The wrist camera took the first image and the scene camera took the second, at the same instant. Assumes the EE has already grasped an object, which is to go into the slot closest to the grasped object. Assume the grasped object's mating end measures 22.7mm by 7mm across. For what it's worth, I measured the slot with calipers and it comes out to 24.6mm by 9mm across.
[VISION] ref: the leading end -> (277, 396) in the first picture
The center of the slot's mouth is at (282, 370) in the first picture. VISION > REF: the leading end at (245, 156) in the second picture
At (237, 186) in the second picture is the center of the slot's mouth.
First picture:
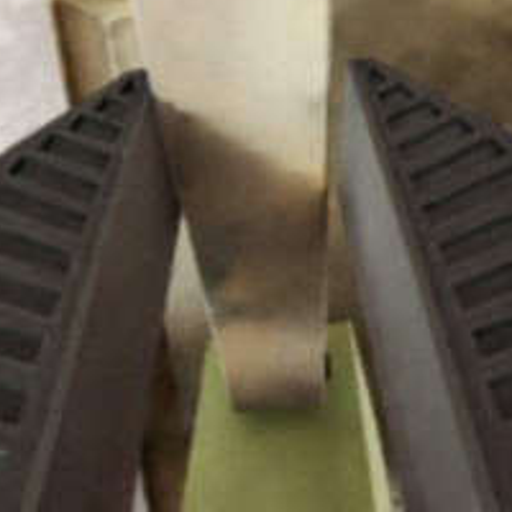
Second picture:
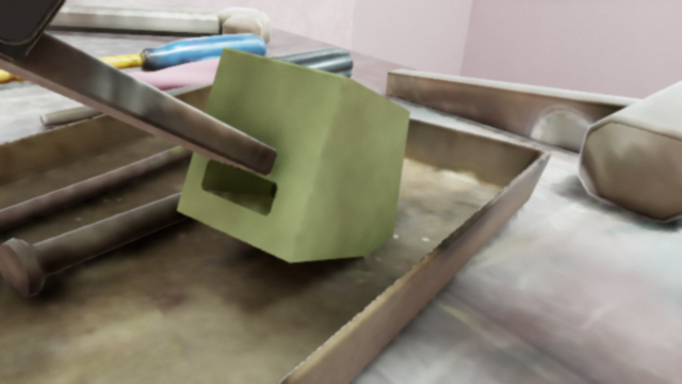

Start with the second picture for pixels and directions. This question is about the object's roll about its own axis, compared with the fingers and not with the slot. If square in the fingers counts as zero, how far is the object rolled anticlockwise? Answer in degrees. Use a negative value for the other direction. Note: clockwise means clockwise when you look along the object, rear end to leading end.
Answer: 1
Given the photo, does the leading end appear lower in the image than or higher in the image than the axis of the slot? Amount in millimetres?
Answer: 8.2 mm higher
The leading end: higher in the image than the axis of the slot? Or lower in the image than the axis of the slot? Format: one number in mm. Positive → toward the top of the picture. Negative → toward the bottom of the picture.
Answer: 8.2
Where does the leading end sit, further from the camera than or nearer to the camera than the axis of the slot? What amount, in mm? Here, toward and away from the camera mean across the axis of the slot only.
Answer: 2.2 mm nearer
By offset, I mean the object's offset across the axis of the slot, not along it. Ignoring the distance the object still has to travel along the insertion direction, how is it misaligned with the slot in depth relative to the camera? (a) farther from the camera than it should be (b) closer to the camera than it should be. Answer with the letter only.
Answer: b
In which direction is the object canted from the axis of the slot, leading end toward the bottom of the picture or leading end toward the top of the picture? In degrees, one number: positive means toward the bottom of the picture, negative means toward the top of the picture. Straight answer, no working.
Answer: 11
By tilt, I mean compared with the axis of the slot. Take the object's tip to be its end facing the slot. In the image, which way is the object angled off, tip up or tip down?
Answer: Tip down
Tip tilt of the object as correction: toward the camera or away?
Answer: As correction, the tip should be tilted 9° away from the camera.
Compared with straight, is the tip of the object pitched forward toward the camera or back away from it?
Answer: The tip is pitched forward toward the camera.
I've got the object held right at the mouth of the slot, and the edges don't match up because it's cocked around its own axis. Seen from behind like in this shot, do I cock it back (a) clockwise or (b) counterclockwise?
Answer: a
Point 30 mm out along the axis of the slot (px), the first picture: (252, 284)
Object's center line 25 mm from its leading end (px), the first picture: (271, 337)
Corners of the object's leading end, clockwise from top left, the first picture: (232, 385), (321, 379), (325, 408), (232, 414)
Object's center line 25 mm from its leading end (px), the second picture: (168, 120)
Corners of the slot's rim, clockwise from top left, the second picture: (208, 157), (278, 184), (268, 217), (200, 188)
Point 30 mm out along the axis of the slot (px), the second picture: (150, 176)
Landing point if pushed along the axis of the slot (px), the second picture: (249, 156)
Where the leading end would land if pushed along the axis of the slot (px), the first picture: (279, 400)
